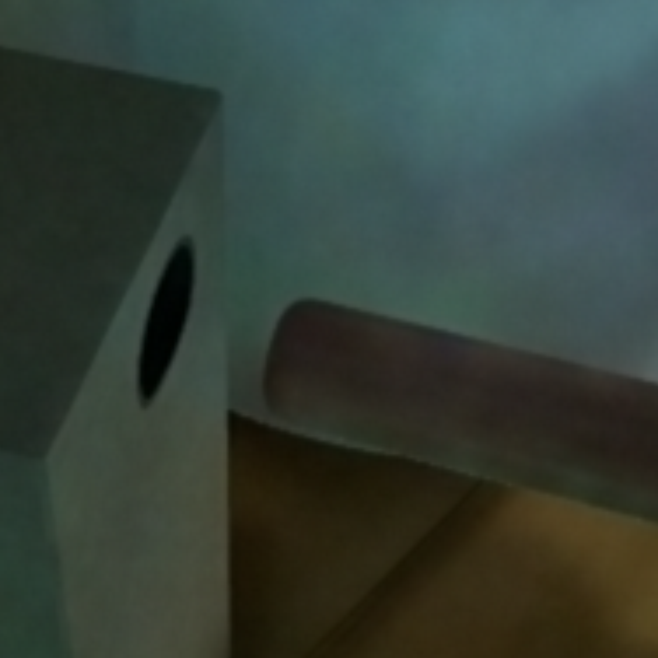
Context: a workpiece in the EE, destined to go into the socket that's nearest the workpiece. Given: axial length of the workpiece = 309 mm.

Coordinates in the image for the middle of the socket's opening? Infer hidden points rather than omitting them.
[167, 321]
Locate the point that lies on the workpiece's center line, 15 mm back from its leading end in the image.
[433, 393]
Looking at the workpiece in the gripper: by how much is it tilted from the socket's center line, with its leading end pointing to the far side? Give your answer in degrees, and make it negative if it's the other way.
-6
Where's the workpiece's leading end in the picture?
[268, 352]
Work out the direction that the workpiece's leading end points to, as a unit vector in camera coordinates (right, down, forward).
[-0.96, -0.21, 0.16]
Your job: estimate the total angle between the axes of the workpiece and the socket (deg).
6 deg
